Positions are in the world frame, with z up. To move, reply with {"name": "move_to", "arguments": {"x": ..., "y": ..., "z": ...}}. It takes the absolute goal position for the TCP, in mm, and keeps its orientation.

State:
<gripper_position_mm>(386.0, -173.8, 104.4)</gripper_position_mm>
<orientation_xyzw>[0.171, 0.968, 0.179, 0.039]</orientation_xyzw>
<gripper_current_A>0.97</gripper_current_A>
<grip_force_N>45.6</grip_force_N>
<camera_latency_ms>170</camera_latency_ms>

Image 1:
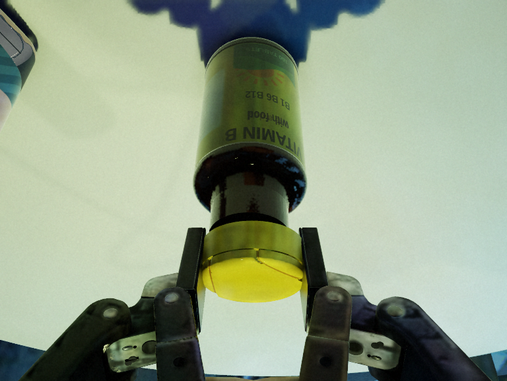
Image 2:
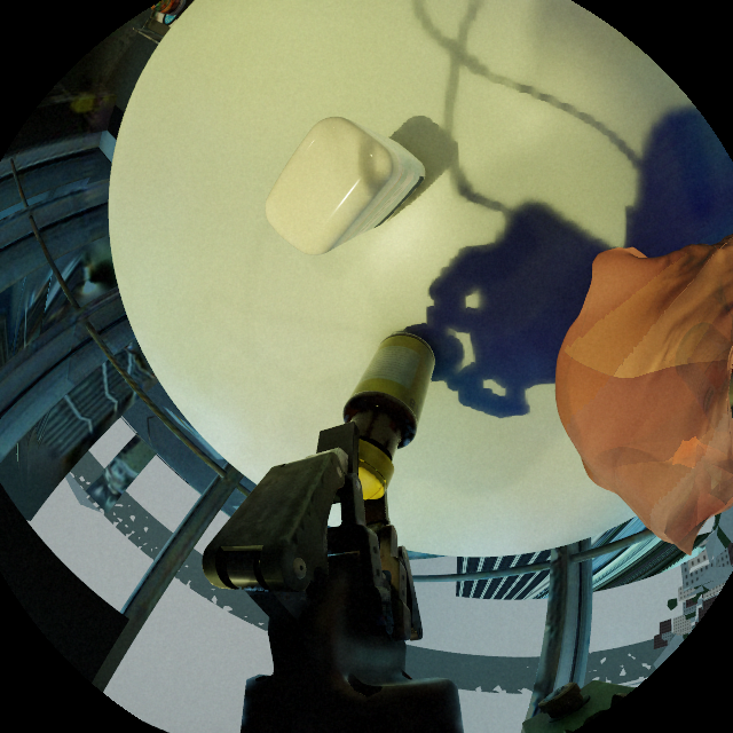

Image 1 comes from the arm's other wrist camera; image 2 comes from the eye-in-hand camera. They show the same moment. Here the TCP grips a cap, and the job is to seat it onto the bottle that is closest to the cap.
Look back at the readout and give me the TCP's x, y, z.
(386.0, -173.8, 104.4)
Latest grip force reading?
45.6 N
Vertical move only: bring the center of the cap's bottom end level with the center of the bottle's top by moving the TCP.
{"name": "move_to", "arguments": {"x": 386.0, "y": -173.8, "z": 101.2}}
